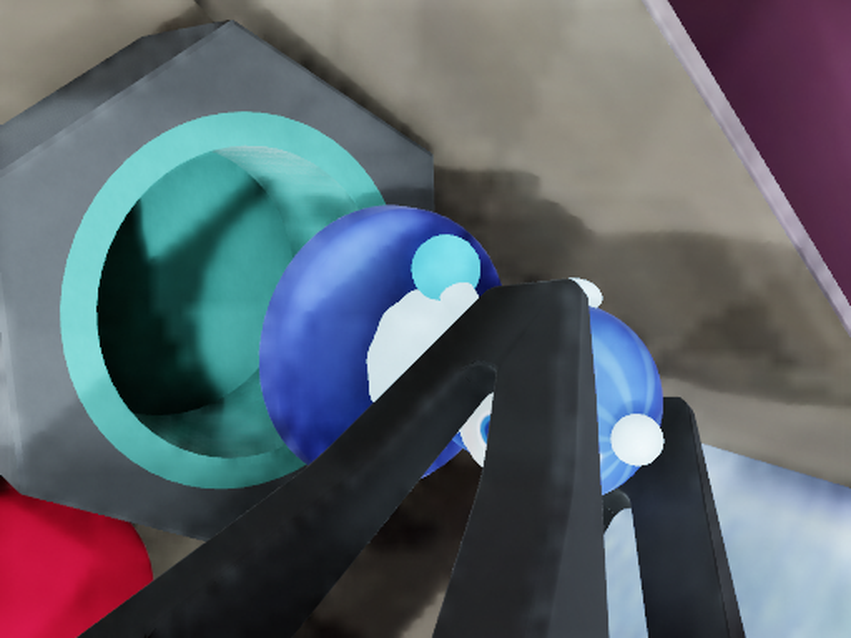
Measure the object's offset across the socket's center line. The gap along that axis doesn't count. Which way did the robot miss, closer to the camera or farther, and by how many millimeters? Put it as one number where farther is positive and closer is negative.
+23.4 mm
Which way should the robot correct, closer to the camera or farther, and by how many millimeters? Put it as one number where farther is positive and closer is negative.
-23.4 mm
